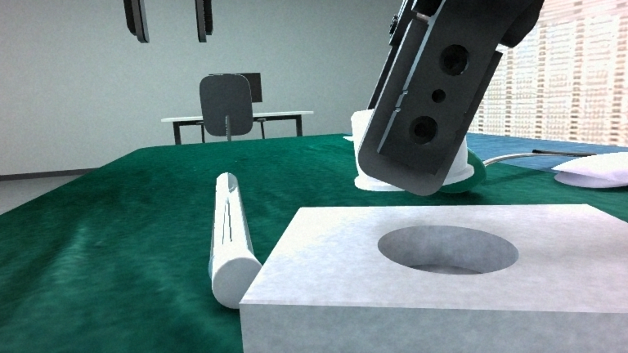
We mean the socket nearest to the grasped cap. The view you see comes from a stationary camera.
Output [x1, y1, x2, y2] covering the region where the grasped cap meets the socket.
[230, 60, 520, 350]
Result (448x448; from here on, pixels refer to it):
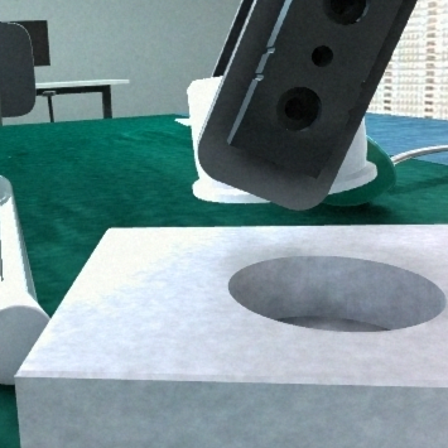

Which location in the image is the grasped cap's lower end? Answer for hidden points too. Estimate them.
(281, 182)

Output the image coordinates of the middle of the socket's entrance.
(331, 287)

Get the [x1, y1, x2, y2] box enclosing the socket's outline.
[228, 255, 445, 332]

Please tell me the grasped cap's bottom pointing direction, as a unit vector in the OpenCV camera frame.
[0.15, 0.98, 0.15]

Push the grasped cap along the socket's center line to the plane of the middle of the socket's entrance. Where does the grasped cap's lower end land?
(281, 260)

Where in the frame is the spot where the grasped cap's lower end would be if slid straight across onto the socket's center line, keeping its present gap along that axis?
(332, 197)

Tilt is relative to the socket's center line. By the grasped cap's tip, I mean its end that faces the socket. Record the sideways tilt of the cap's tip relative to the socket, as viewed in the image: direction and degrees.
Right, 6.1°

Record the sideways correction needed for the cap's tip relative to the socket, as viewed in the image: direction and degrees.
Left, 6.1°

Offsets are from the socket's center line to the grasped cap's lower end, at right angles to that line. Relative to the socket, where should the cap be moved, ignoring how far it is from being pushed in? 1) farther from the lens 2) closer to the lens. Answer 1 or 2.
2

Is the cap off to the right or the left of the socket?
It's off to the left.

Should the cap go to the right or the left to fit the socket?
It should go to the right.
